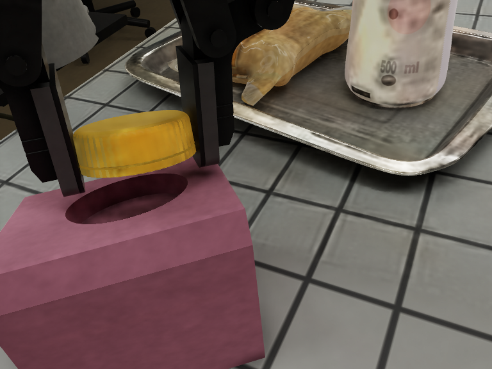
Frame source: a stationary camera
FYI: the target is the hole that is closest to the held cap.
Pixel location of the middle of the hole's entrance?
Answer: (127, 196)
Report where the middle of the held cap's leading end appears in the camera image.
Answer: (139, 160)
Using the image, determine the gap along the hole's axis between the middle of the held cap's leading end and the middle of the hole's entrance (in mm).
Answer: 10.9
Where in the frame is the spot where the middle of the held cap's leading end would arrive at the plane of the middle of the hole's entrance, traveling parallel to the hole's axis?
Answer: (147, 188)
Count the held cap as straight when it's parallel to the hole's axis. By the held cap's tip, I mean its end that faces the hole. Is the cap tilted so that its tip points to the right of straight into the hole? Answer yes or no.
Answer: no
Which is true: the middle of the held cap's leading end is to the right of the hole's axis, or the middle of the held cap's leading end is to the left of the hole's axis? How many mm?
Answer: 7.2 mm right
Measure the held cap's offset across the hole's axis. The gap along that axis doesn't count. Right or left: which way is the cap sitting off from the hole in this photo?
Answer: right
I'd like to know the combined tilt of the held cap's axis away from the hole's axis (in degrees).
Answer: 4
